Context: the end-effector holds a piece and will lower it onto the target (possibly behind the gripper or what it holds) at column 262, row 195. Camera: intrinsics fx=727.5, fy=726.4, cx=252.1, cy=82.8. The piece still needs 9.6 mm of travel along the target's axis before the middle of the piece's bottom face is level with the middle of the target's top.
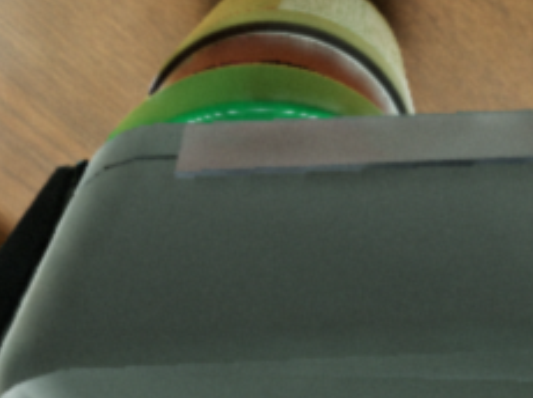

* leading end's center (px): x=255, y=225
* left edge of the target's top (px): x=124, y=156
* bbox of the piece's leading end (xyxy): [83, 62, 425, 363]
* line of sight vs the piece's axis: 30.8°
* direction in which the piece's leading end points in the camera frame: [-0.02, -0.34, 0.94]
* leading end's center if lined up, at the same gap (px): x=255, y=219
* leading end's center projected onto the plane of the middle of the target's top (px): x=262, y=201

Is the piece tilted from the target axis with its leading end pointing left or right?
left
